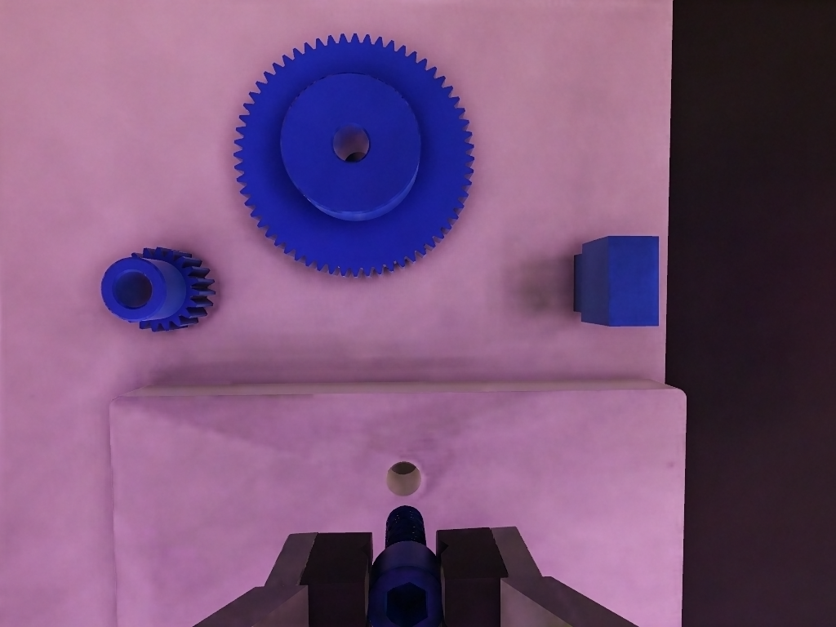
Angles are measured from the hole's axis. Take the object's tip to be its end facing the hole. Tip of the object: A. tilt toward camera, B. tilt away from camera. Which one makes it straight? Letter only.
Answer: A
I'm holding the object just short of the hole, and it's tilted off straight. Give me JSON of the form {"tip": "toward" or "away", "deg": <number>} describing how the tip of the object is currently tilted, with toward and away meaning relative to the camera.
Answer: {"tip": "away", "deg": 2}
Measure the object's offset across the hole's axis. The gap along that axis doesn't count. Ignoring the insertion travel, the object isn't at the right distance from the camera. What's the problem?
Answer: It's too far from the camera.
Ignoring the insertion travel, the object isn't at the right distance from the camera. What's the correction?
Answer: Bring it closer to the camera.
